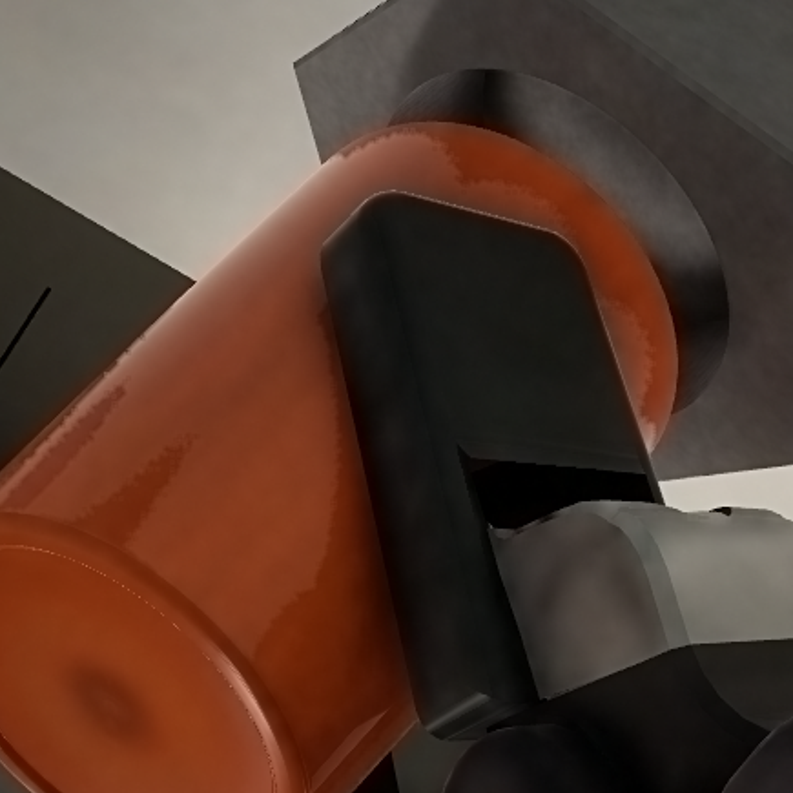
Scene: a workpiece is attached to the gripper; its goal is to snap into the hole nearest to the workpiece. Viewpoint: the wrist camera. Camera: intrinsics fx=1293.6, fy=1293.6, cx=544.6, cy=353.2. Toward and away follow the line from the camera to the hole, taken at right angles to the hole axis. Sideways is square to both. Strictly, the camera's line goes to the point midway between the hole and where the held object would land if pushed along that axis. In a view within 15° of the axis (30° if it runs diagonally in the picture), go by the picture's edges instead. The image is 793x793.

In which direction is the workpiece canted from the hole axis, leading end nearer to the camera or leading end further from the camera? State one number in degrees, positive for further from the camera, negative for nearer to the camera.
14
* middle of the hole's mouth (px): [542, 259]
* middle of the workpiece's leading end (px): [473, 327]
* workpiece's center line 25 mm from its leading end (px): [332, 472]
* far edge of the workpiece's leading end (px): [367, 432]
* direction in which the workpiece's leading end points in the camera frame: [0.41, -0.48, 0.78]
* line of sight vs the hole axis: 50 degrees
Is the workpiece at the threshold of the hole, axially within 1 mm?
no
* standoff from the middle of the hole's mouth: 12.1 mm
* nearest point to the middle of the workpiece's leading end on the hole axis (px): [473, 327]
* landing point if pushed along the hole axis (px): [543, 258]
